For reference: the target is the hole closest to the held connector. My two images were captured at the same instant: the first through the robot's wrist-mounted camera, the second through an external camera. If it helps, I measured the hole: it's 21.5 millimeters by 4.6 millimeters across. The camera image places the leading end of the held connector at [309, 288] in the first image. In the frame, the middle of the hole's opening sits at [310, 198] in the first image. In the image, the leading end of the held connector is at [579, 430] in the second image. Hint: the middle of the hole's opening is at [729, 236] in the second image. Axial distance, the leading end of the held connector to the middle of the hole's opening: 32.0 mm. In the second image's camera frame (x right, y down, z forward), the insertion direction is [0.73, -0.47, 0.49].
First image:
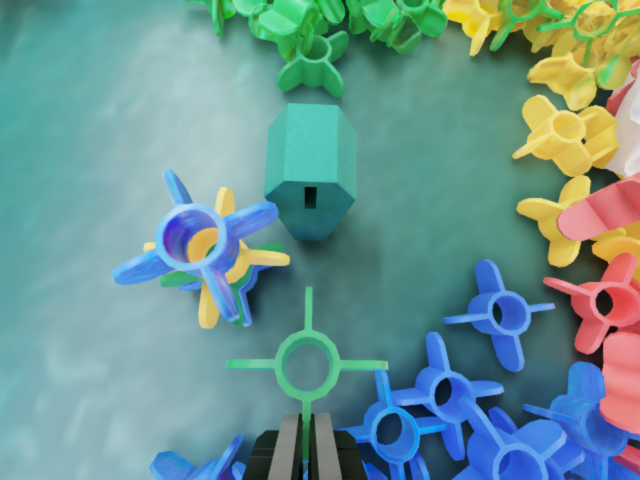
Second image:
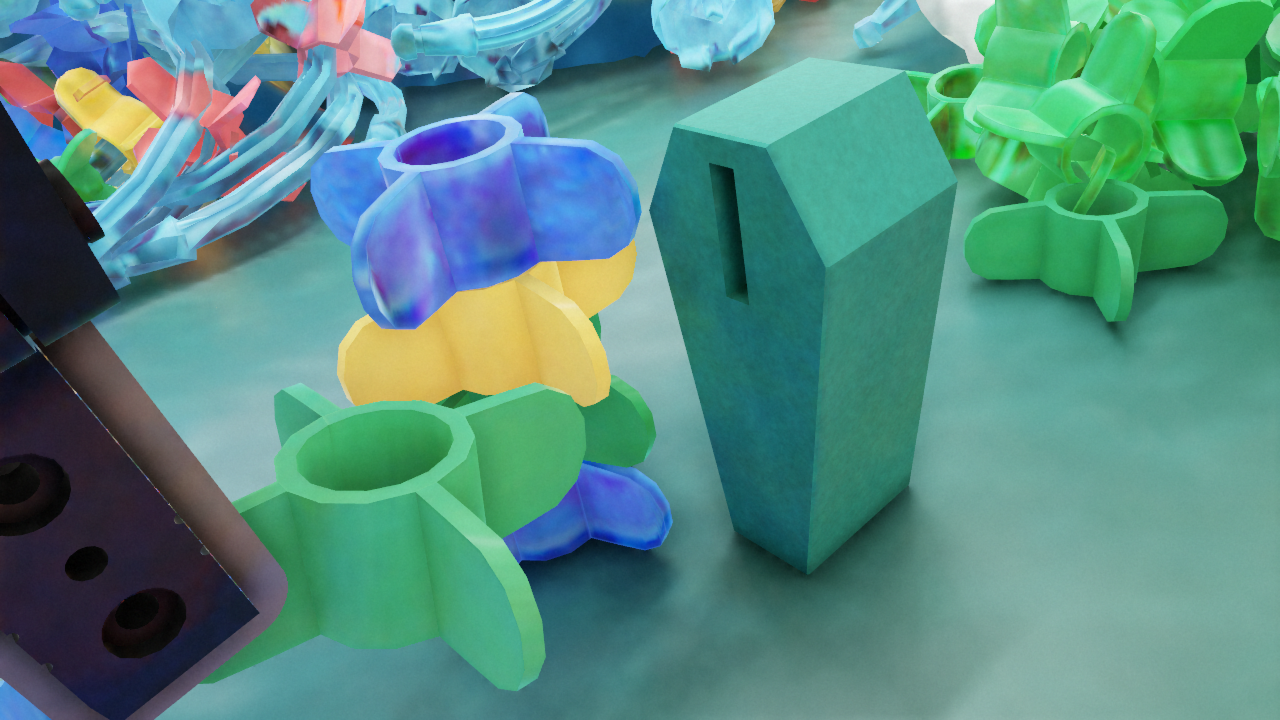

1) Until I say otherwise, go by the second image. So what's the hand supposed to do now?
Swing the held connector's back end 8 degrees down in the image and 7 degrees away from the camera, pivoting on its leading end. Move the held connector 11.5 mm up in the image and 8.2 mm towards the camera. Then slide it straight in.
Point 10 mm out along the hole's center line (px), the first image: [309, 224]
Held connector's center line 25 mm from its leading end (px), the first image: [307, 355]
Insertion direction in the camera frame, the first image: [0.02, -0.97, 0.25]
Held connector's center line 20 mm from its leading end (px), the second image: [450, 490]
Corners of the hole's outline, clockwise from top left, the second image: [708, 162], [733, 168], [749, 305], [726, 296]
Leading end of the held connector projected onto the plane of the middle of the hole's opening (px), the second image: [743, 320]
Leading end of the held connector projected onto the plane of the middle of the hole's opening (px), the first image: [311, 211]
